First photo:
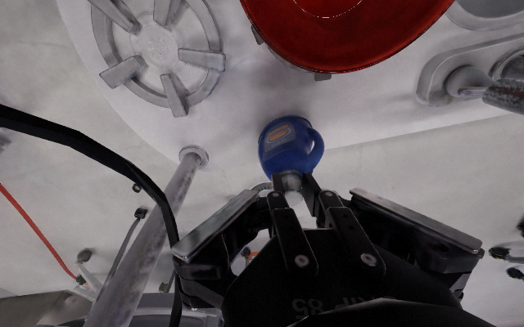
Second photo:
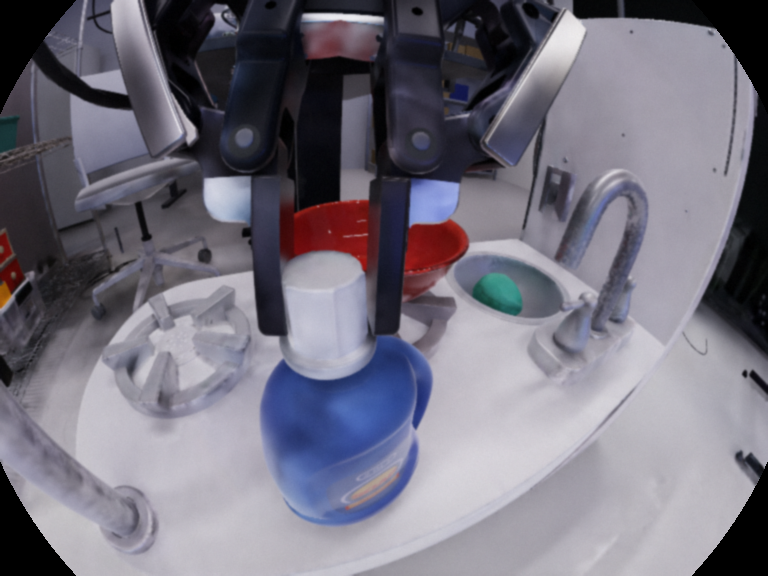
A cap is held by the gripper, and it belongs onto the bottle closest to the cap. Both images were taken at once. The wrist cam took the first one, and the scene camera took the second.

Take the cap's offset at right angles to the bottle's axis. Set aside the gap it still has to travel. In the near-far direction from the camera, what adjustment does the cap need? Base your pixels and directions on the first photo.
Move it farther from the camera.
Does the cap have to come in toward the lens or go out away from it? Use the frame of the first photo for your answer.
out
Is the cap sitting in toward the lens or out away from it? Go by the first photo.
in
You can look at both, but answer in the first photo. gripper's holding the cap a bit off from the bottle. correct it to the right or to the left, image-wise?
to the right
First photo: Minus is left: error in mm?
-1.7 mm
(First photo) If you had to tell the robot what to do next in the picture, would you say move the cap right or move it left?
I'd say move it right.
